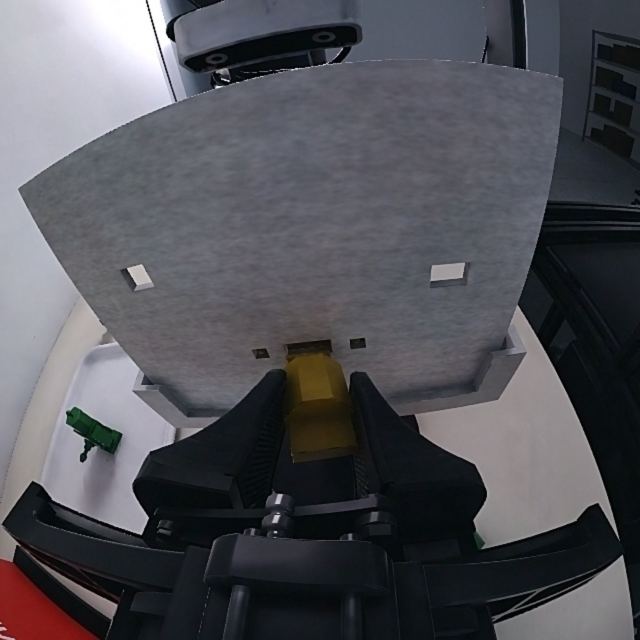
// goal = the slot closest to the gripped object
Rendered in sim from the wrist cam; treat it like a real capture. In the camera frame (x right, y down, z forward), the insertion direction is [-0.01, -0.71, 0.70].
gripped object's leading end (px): (307, 357)
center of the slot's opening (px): (308, 349)
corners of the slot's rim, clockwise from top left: (283, 345), (330, 340), (332, 352), (287, 357)
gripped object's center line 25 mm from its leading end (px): (314, 396)
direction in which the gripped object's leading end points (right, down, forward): [-0.14, -0.53, 0.84]
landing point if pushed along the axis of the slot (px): (308, 349)

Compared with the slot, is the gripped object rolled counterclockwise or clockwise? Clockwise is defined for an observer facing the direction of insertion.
clockwise

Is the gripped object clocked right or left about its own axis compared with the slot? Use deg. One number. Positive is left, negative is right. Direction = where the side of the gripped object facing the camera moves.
-7

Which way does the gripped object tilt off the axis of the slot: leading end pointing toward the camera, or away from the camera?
away

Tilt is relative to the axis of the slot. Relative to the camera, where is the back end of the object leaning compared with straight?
Toward the camera

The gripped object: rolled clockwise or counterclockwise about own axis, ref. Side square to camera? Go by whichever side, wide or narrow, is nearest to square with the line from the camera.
clockwise

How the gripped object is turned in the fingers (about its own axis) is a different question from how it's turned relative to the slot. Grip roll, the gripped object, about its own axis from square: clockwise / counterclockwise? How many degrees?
counterclockwise, 4 deg

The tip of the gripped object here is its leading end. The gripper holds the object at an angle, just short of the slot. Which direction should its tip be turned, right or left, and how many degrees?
Right, 7 degrees

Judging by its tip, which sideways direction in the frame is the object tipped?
Left
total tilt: 15 deg
